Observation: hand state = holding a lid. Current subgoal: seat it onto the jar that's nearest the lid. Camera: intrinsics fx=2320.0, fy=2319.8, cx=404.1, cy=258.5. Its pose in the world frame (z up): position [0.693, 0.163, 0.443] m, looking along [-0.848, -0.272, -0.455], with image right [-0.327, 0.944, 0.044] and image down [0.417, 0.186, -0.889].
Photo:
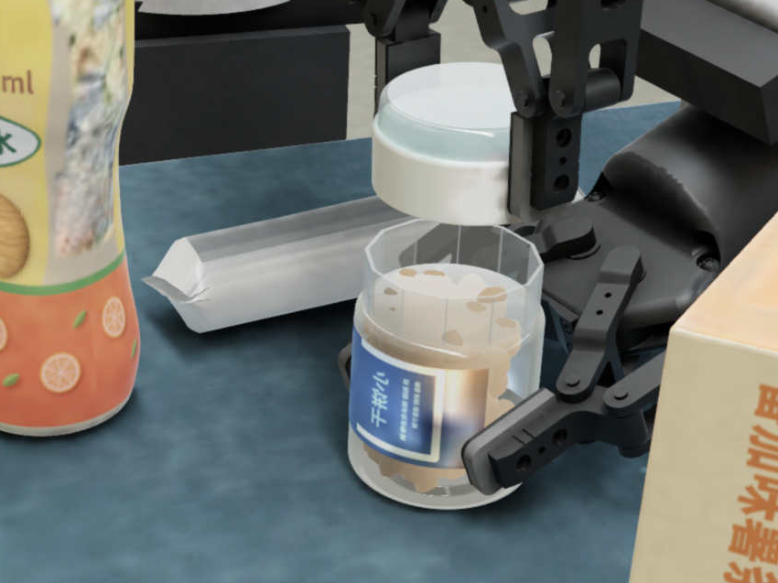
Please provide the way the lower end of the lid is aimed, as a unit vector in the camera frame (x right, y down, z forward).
[-0.02, 0.90, 0.44]
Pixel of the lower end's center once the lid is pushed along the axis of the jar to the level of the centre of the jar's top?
[467, 251]
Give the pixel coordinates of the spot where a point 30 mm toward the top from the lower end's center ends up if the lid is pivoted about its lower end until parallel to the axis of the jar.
[477, 101]
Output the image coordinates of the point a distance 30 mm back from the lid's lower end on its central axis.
[474, 100]
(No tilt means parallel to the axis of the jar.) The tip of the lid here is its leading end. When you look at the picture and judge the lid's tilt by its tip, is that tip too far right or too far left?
The tip is too far right.
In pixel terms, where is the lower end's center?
[472, 183]
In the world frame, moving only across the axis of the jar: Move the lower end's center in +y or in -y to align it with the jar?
-y
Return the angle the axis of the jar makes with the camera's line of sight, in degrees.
63°
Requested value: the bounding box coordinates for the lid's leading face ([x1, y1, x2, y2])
[371, 143, 572, 226]
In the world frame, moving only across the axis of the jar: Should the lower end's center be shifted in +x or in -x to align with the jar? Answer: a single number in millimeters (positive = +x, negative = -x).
5
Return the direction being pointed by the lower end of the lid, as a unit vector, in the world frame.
[0.00, 0.03, -1.00]
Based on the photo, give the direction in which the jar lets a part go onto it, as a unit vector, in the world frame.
[0.00, 0.00, -1.00]
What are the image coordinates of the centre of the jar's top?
[453, 256]
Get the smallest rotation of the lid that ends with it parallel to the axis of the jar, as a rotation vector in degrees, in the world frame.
[-2, 0, 0]
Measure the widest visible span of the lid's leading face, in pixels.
201 px
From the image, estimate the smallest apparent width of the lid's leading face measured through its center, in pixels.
83 px
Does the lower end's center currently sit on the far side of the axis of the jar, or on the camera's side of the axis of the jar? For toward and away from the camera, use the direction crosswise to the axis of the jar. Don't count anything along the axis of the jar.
far side
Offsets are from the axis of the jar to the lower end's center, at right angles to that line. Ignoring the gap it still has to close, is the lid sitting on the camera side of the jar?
No
